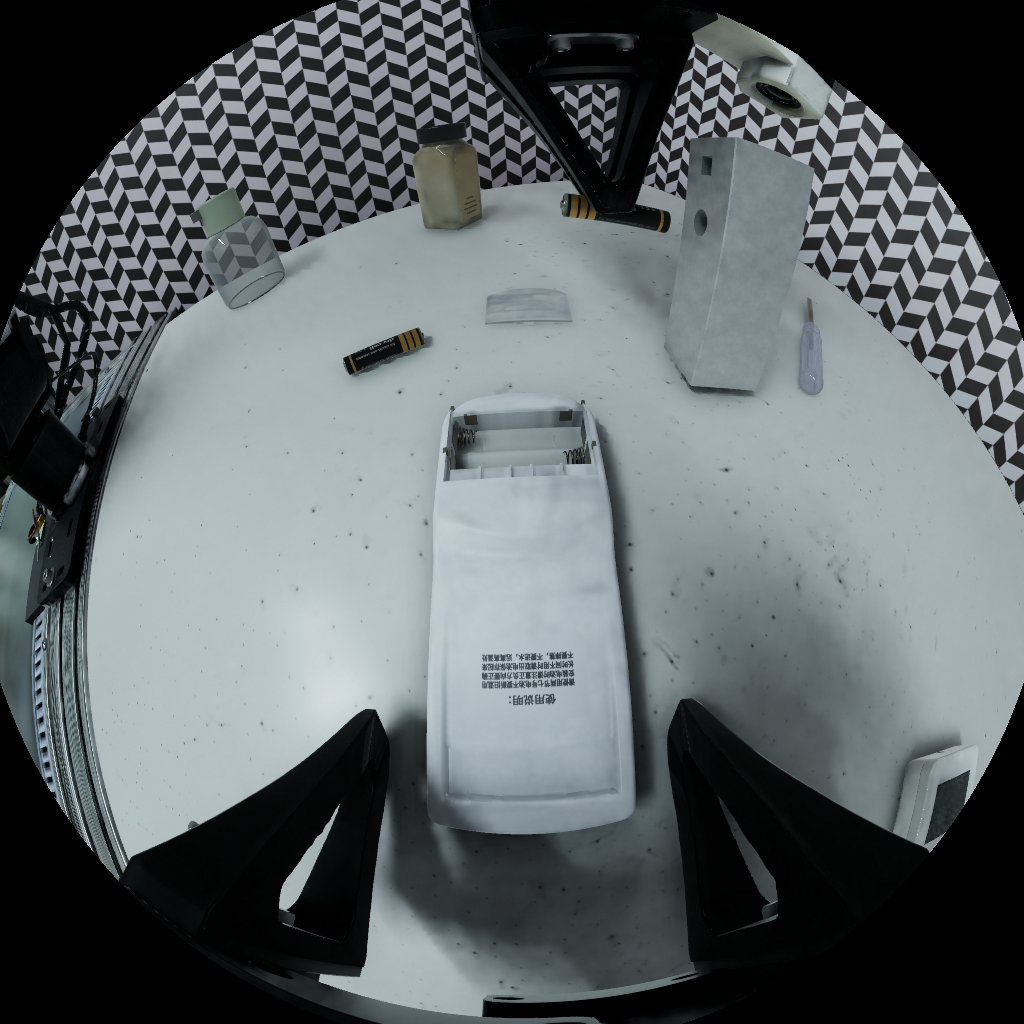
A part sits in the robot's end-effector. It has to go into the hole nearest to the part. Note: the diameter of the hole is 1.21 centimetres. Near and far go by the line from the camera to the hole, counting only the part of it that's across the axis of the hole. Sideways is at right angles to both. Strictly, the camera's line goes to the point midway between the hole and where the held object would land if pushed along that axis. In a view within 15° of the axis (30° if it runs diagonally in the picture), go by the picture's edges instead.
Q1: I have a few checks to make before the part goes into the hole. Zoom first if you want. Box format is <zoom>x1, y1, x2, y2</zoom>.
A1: <zoom>620, 170, 750, 300</zoom>
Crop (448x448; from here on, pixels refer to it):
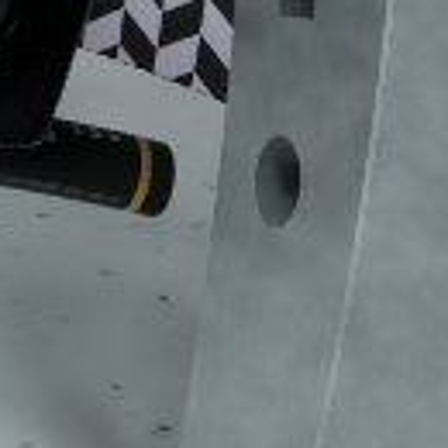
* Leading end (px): (165, 181)
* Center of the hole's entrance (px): (277, 181)
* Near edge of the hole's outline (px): (300, 186)
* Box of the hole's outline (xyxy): [254, 135, 300, 227]
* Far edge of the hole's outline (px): (255, 177)
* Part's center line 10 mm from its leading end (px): (85, 164)
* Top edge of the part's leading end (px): (170, 143)
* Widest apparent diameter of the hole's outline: 93 px
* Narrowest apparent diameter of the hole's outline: 46 px
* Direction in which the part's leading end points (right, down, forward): [1.00, 0.02, 0.03]
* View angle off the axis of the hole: 63.0 degrees
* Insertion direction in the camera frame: [1.00, -0.05, -0.03]
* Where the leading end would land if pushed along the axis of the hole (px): (271, 200)
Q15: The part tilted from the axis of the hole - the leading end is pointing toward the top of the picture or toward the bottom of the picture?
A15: Down
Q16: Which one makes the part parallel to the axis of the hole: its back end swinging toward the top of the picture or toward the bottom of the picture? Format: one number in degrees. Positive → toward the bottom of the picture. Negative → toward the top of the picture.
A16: 5.1
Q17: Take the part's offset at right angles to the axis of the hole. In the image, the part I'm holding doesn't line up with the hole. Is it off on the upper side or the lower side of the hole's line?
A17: lower
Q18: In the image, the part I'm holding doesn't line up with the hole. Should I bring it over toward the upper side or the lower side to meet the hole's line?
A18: upper
